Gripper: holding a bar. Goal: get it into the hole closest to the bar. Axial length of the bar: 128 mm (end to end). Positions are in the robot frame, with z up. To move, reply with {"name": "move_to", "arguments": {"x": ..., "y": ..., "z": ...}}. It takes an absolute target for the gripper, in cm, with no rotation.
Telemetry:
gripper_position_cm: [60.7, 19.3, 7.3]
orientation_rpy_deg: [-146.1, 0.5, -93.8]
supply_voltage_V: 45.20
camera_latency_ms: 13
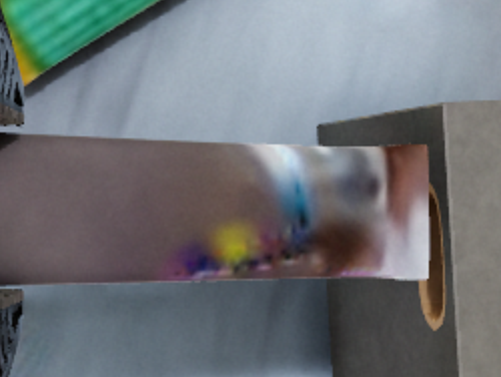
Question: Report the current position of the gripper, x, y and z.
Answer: [60.7, 19.3, 7.3]
